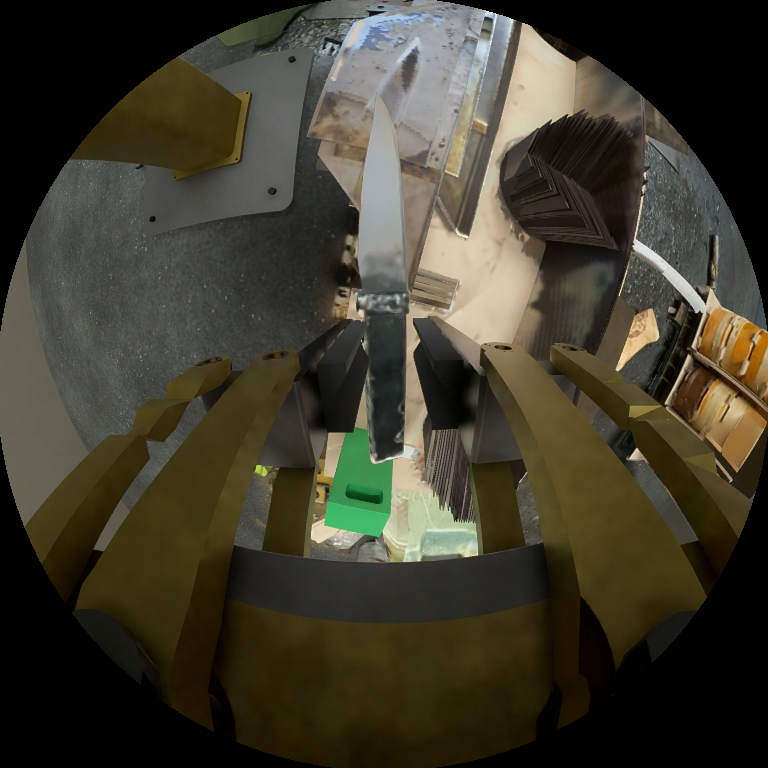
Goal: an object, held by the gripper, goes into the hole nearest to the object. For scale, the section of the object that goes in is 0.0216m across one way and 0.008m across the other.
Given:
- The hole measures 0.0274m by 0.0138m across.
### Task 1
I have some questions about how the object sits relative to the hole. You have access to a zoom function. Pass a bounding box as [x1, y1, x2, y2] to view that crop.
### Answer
[280, 320, 490, 530]
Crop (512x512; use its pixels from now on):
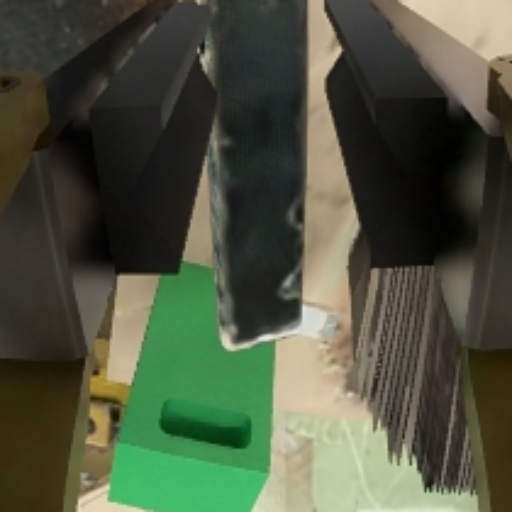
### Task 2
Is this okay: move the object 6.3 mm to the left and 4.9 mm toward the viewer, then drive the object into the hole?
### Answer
No. Swing the object's tail end 15° to the right, pivoting on its leading end. Twist it 21° clockwise, as seen from its tail end. Then make that move, and guide it straight in.
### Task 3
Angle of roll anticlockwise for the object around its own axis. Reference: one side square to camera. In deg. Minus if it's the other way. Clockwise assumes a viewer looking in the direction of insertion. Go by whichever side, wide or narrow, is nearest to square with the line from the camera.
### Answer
18
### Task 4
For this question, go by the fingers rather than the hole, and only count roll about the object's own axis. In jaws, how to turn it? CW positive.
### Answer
+19°
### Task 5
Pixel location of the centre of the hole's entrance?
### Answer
x=206, y=423
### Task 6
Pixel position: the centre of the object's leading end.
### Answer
x=261, y=337
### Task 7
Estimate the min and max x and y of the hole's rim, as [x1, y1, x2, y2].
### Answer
[159, 398, 251, 448]
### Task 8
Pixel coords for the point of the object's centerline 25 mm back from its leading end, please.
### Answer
x=259, y=261
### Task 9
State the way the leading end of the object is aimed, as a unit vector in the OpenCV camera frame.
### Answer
[0.02, 0.88, 0.47]
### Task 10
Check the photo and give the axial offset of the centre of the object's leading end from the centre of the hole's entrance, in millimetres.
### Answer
36.4
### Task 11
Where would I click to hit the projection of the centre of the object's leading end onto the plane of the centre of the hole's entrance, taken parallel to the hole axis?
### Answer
x=230, y=418
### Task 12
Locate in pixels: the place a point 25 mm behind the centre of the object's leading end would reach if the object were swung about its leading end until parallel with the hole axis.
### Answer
x=286, y=266
